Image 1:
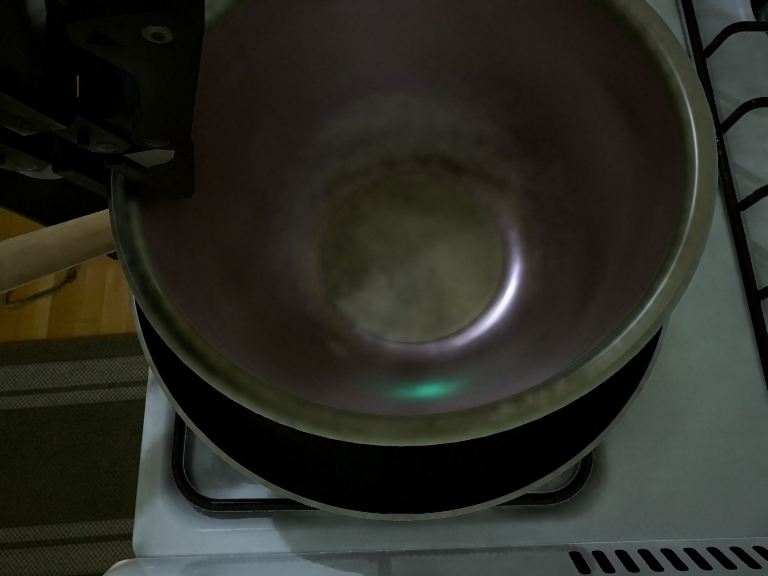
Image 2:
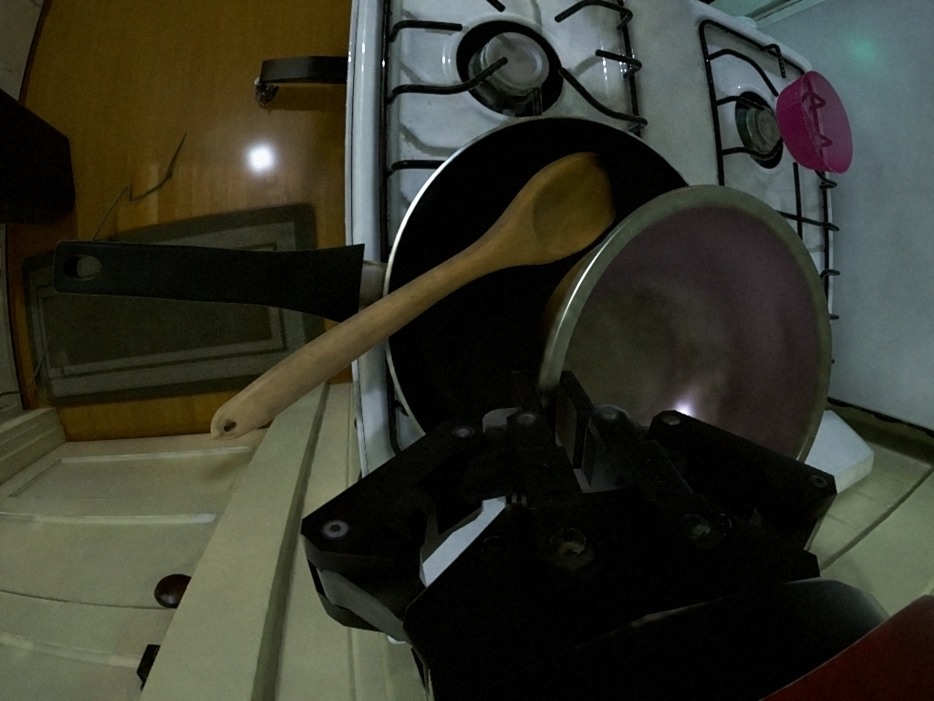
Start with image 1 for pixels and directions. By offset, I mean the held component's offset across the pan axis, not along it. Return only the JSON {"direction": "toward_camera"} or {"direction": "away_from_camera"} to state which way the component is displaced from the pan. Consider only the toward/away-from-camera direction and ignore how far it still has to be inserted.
{"direction": "toward_camera"}
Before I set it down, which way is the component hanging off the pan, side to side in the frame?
Right
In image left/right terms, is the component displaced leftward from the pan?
No
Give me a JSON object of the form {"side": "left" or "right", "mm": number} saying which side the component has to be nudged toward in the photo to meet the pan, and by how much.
{"side": "left", "mm": 5}
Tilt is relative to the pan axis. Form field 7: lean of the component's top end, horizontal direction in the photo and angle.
Left, 3°
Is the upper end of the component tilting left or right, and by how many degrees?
Left, 3 degrees
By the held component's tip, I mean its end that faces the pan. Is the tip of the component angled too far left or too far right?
Too far right
